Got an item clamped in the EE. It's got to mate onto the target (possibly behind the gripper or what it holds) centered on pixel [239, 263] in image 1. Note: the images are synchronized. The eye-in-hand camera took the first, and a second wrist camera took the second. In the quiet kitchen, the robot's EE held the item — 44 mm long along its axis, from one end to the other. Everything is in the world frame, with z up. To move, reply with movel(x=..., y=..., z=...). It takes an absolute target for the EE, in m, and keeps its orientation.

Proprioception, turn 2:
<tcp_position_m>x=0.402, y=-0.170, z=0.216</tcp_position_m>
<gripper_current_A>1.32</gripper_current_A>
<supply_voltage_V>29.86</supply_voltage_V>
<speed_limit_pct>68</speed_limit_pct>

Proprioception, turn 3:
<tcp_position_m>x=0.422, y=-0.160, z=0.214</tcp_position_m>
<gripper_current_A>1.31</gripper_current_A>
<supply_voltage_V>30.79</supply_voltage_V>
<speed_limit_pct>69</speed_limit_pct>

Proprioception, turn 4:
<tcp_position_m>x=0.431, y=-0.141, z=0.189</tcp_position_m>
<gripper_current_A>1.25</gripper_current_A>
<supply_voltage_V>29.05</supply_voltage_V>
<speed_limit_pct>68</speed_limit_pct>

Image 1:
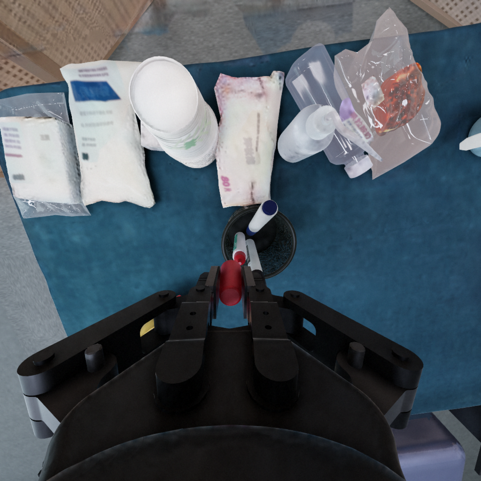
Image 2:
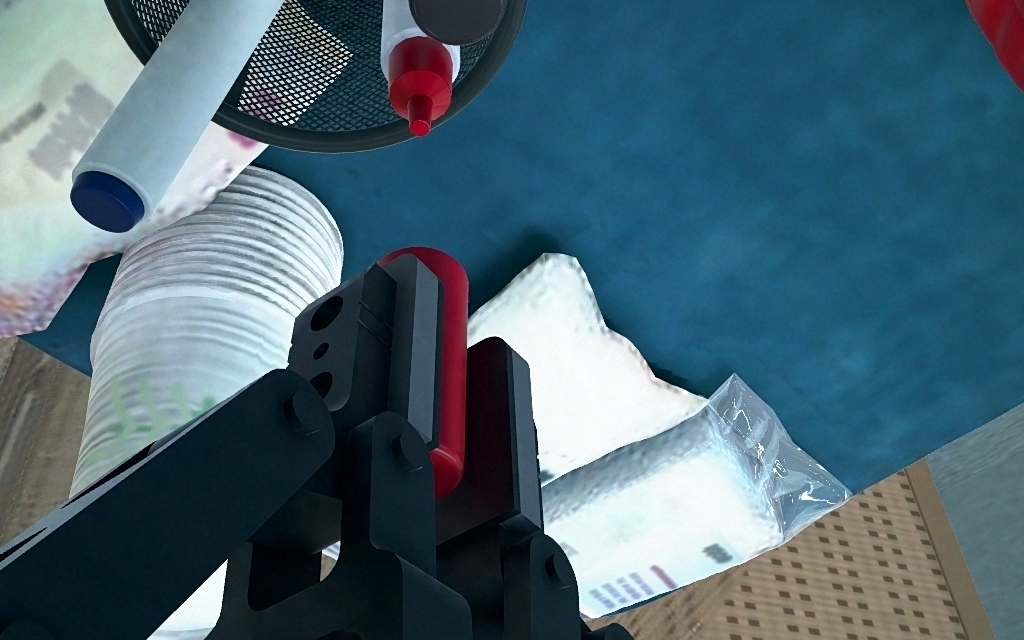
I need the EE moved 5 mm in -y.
movel(x=0.431, y=-0.146, z=0.189)
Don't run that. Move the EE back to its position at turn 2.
movel(x=0.402, y=-0.170, z=0.216)
